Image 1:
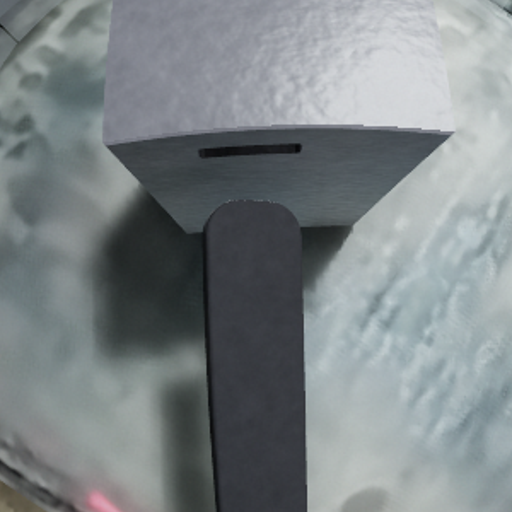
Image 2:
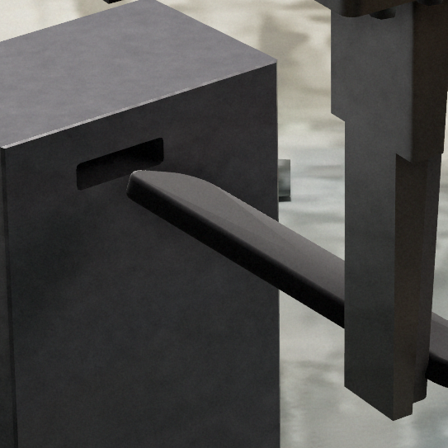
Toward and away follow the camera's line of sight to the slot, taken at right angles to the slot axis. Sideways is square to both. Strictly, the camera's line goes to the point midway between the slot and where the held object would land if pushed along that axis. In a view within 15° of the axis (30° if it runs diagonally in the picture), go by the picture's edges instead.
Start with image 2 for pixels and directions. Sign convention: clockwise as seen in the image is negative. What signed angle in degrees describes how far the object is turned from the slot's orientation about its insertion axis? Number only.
-20
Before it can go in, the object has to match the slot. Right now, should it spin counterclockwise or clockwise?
counterclockwise
